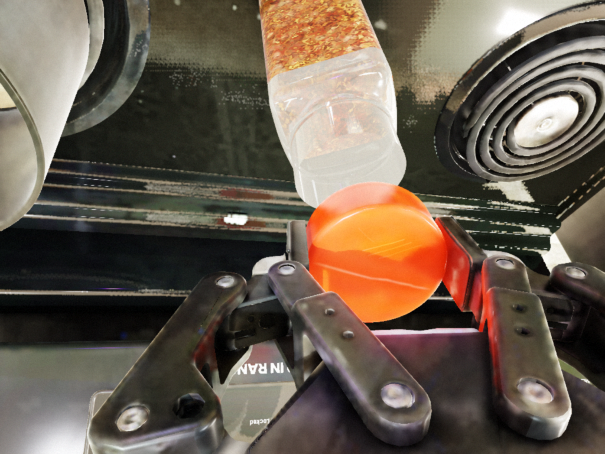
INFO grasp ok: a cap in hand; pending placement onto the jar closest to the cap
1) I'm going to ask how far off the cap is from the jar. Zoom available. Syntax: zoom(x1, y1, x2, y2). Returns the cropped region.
zoom(220, 60, 500, 340)
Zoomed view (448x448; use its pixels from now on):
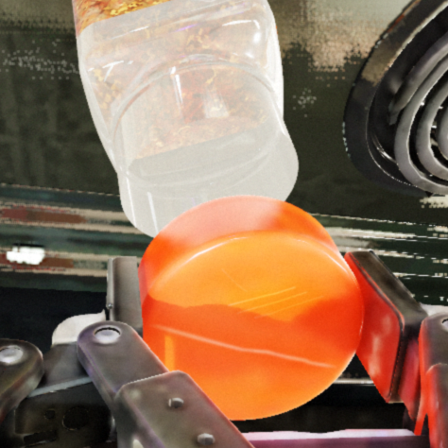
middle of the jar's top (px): (209, 187)
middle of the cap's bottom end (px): (236, 289)
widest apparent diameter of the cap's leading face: 209 px
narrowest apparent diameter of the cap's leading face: 173 px
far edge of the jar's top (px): (222, 240)
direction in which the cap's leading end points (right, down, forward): [-0.03, -0.49, 0.87]
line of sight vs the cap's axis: 33°
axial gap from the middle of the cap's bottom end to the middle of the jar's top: 27.3 mm
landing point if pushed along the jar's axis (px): (217, 213)

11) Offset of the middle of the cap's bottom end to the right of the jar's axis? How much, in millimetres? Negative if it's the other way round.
0.3

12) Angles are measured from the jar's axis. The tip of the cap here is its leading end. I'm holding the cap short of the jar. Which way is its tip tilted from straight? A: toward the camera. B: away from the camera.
B

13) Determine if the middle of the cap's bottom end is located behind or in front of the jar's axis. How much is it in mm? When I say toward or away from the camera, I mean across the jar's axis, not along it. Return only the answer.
behind, 12.0 mm

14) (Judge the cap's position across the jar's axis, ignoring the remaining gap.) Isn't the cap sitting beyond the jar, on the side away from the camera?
Yes
